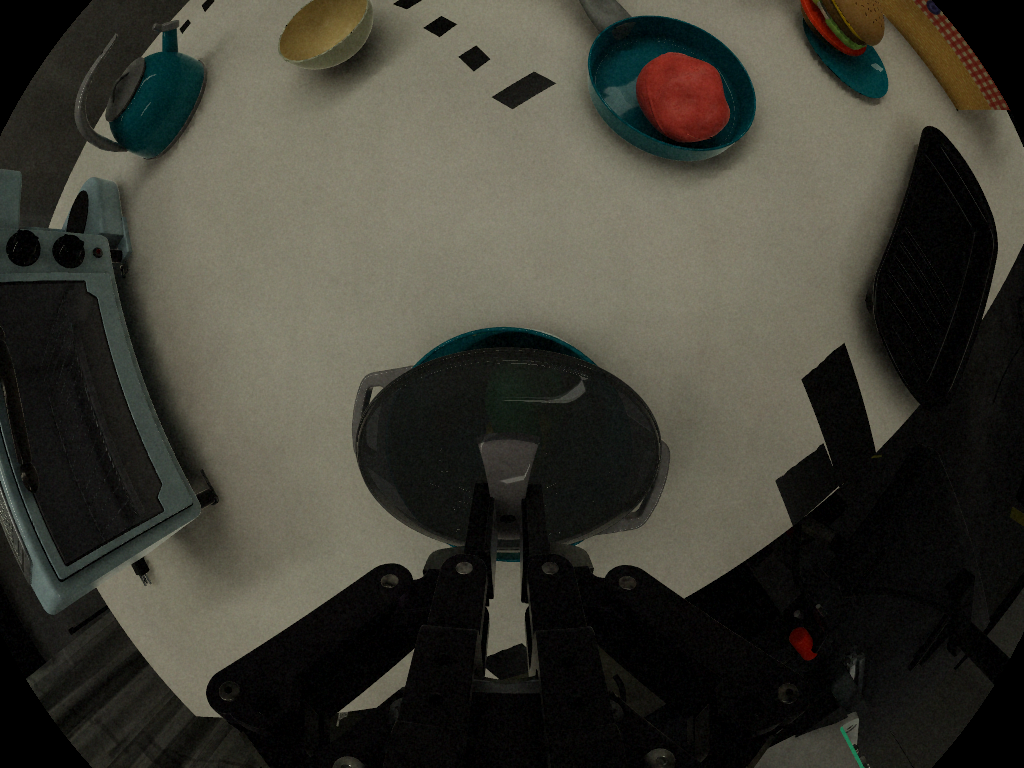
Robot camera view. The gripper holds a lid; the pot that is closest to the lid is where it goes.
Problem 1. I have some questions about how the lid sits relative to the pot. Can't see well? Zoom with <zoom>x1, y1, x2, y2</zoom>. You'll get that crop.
<zoom>320, 220, 840, 740</zoom>
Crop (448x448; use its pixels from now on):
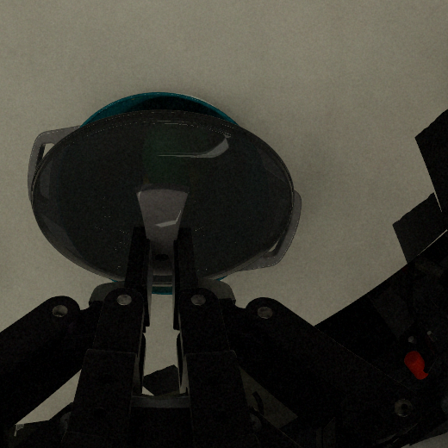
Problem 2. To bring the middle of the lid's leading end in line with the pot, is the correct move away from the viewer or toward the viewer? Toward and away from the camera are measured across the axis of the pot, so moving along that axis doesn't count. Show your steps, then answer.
Leading end at (162, 218), pot at (158, 204)
Gap along the axis ≈ 27.4 mm
Pushed straight on, it lands at (168, 198)
Its miss has a component of 8.6 px toward the viewer
Scale that way ≈ 1.84 px/mm
Offset = 8.6 / 1.84 = 4.7 mm
=> Away
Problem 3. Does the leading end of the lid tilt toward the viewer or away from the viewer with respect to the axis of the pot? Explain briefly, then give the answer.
Leading end at (162, 218)
10 mm back along its center line: (162, 237)
If it were straight, that would be at (159, 228)
The difference has a component of 9.9 px away from the viewer
At about 2.21 px/mm, that's 9.9 / 2.21 = 4.5 mm
Its rear end leans asin(4.5 / 10) = 27° that way, so its leading end points toward the viewer
=> Toward
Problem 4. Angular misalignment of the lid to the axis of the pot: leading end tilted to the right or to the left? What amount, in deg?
Left, 13°
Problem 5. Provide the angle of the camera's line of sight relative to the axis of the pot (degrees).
21°
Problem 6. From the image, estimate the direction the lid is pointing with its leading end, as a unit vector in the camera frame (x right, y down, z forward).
[0.00, -0.63, 0.78]
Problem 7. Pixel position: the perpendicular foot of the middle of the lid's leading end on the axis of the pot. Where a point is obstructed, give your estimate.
(150, 225)
